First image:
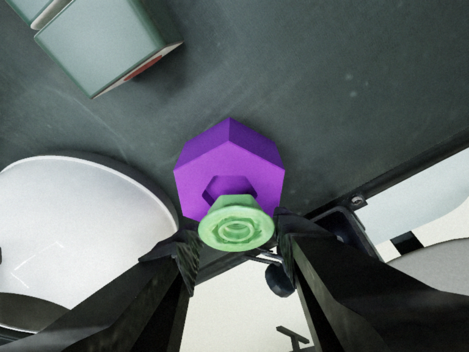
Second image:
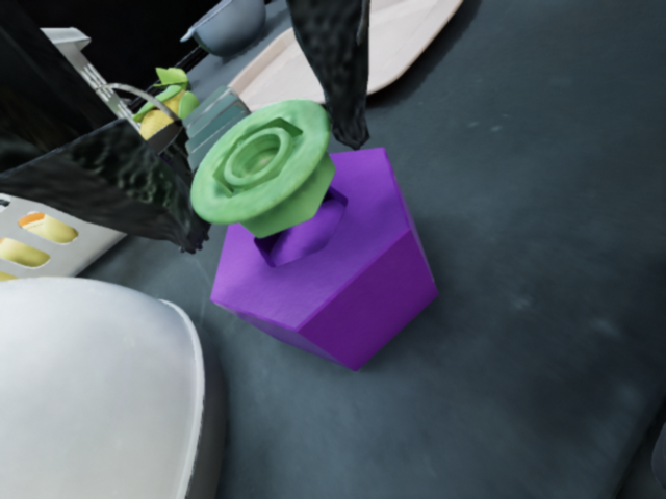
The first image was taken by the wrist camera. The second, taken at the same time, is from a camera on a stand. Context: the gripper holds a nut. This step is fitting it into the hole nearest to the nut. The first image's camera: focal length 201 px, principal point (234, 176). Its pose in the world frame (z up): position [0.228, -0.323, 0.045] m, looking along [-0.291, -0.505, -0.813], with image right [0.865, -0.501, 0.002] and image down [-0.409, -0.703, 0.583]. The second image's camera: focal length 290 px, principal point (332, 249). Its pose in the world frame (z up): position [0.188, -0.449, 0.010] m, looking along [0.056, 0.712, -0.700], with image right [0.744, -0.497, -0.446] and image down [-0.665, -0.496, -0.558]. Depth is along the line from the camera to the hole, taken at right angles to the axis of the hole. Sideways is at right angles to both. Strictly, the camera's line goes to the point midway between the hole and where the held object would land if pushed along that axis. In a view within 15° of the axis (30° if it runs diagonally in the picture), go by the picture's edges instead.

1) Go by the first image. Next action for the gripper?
Swing the nut's tail end 5° towards the camera, pivoting on its leading end. Shift the nut 3 mm left and 1 mm towards the camera. Then guide it straight in.
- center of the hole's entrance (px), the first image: (229, 195)
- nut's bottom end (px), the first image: (235, 210)
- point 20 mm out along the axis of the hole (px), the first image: (228, 224)
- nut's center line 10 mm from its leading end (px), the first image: (236, 227)
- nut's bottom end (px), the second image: (286, 192)
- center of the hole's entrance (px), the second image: (298, 221)
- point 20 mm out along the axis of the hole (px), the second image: (251, 165)
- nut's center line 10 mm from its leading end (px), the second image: (261, 162)
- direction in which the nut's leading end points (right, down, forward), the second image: [0.41, 0.49, 0.77]
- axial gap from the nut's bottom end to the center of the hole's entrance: 10 mm
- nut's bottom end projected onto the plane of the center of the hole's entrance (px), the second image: (307, 219)
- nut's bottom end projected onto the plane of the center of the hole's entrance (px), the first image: (235, 196)
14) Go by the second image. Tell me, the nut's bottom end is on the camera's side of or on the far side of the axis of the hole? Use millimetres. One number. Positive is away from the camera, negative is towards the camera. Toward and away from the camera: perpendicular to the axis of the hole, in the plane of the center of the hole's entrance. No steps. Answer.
-2
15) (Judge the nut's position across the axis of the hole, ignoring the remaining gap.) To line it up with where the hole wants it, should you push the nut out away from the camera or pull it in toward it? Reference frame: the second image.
Push out
